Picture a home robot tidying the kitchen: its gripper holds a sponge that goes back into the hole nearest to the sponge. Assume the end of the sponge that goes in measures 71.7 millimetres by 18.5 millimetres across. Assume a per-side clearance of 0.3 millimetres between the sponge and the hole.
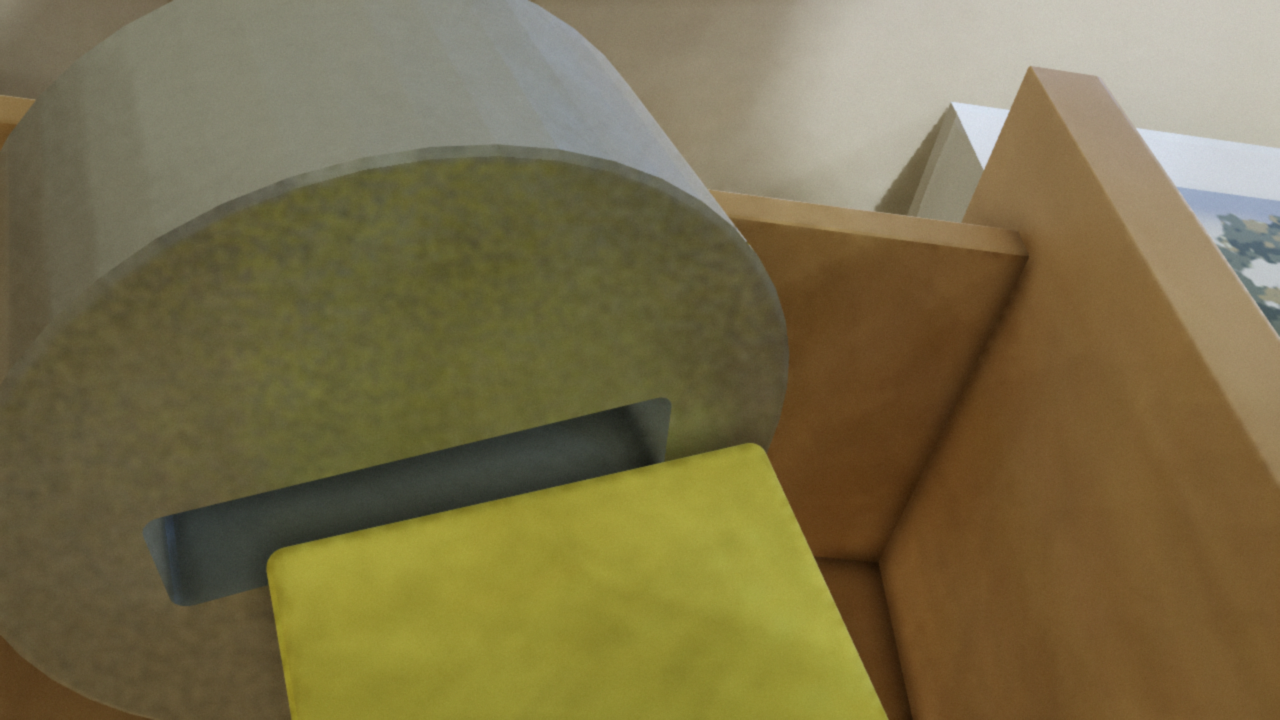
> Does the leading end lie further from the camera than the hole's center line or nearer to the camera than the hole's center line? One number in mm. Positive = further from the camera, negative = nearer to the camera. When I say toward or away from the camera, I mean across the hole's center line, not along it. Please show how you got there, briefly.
Leading end at (526, 515), hole at (431, 497)
Gap along the axis ≈ 3.8 mm
Pushed straight in, it lands at (518, 496)
Its miss has a component of 30.0 px further from the camera
Scale that way ≈ 4.32 px/mm
Offset = 30.0 / 4.32 = 6.9 mm
Final answer: 6.9

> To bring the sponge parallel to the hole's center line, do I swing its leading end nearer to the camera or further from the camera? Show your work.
If it were straight, the sponge would be seen about 54° from end-on
It's seen about 65° from end-on
Its tail end leans 65 - 54 = 11° further from the camera, so its leading end points nearer to the camera
Final answer: further

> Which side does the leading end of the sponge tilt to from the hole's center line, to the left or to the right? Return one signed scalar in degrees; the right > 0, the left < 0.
4

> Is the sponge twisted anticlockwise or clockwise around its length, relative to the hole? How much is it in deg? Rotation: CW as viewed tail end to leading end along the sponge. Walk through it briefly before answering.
Across its leading end, its midline runs from (270, 575) to (746, 463)
Matched to the hole, that would run from (271, 578) to (748, 460)
So it's rolled about 2° clockwise
Final answer: clockwise, 2°

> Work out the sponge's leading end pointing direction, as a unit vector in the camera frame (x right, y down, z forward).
[-0.33, -0.80, 0.50]

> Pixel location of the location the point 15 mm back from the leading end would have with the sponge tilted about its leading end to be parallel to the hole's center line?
(560, 598)
